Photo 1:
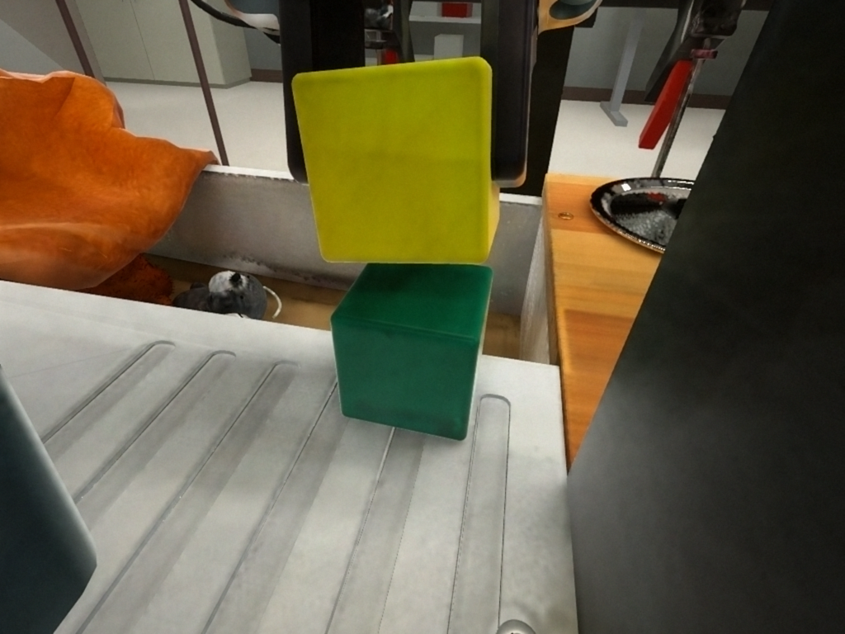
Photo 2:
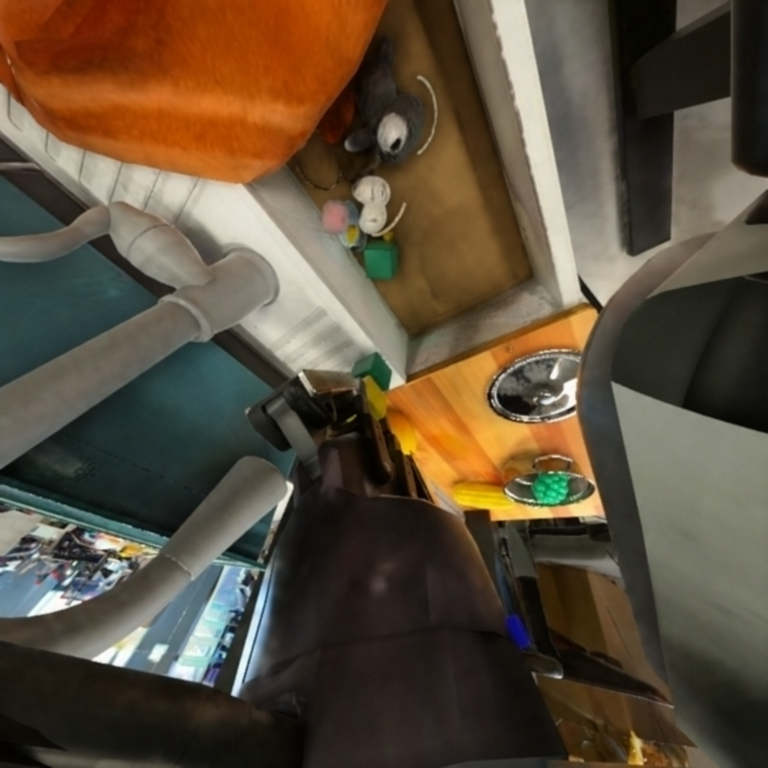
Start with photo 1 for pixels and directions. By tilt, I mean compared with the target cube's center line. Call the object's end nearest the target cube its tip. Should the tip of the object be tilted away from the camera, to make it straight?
Yes
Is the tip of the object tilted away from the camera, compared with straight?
No
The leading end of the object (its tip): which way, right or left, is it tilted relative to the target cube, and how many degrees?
Right, 5.0°
